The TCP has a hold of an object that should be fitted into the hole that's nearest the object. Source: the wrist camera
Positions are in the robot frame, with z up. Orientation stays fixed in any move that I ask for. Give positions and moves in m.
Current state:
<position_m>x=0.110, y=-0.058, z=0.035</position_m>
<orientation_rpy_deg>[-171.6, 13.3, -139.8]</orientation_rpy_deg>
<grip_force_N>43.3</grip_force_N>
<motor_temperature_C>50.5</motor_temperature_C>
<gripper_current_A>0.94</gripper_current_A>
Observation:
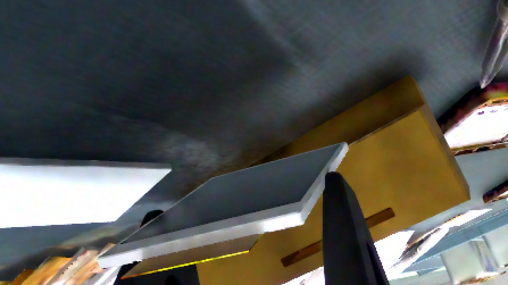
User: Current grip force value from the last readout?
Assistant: 43.3 N
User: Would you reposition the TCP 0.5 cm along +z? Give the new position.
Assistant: x=0.110, y=-0.058, z=0.040
